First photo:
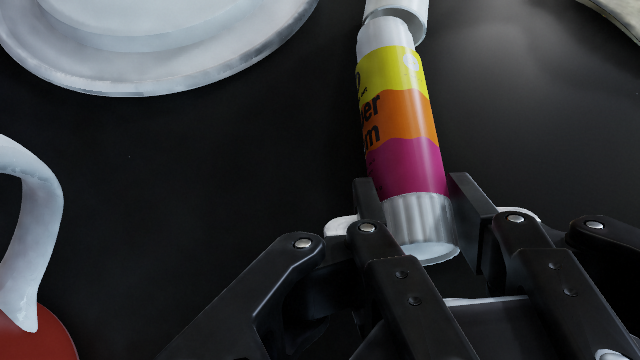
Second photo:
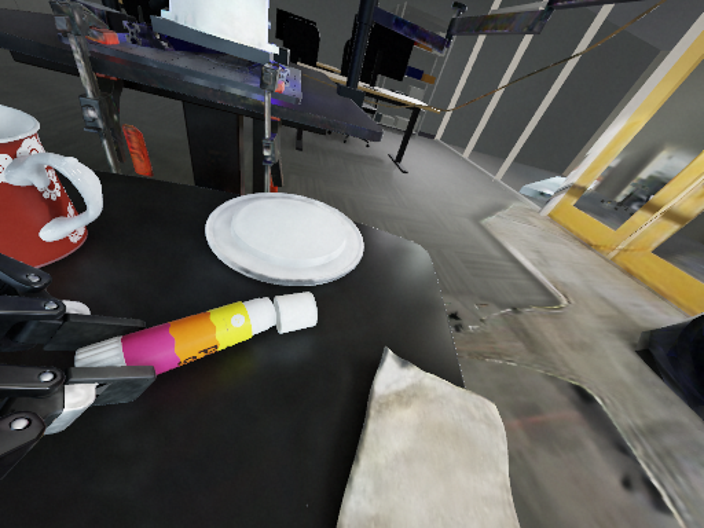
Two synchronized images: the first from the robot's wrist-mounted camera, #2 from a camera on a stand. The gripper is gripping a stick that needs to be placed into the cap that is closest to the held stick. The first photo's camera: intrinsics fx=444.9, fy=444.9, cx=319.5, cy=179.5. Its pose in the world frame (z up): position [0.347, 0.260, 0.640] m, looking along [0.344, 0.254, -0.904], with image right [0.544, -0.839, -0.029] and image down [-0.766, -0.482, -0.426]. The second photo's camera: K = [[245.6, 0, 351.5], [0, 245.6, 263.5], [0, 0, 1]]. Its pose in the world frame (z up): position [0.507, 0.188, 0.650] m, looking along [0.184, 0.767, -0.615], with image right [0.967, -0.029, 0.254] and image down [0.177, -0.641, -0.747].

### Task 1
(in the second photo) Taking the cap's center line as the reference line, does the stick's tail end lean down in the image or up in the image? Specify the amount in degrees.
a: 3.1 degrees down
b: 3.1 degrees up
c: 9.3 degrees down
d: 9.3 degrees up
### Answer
c

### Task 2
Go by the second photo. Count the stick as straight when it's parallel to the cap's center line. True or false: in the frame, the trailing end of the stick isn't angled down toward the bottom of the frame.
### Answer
False

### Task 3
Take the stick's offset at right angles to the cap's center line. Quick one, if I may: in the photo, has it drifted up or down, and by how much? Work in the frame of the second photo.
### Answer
Up, 4.2 mm

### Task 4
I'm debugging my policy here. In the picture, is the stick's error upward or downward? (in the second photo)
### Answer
Upward

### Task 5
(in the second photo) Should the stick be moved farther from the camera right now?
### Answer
No

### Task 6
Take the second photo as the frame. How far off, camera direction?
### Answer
2.2 mm too far from the camera.

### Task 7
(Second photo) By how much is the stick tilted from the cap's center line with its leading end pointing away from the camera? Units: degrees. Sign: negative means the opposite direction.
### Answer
+9.7
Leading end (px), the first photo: (382, 35)
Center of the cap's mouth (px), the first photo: (393, 30)
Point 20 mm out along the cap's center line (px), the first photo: (388, 63)
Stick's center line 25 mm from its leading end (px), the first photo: (389, 77)
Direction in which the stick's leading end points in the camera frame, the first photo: [-0.06, -0.89, 0.46]
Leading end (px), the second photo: (270, 310)
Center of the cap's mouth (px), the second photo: (277, 314)
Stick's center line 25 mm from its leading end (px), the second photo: (239, 321)
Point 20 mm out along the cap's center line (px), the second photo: (251, 319)
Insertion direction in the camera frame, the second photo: [0.88, -0.09, 0.47]
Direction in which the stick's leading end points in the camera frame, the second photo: [0.75, -0.21, 0.62]
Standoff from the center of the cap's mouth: 4.4 mm
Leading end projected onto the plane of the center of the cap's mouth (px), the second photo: (276, 309)
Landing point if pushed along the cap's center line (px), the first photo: (383, 28)

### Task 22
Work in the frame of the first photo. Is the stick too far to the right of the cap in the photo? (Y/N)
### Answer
N

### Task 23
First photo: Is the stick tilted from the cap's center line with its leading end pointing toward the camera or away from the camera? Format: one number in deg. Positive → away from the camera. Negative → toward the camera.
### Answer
+2.1

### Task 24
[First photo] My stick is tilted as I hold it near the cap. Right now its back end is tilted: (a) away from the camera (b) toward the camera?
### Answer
b

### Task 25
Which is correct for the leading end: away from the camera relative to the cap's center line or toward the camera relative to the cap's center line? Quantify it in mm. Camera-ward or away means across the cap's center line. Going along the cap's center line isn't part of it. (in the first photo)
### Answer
Toward, 0.8 mm
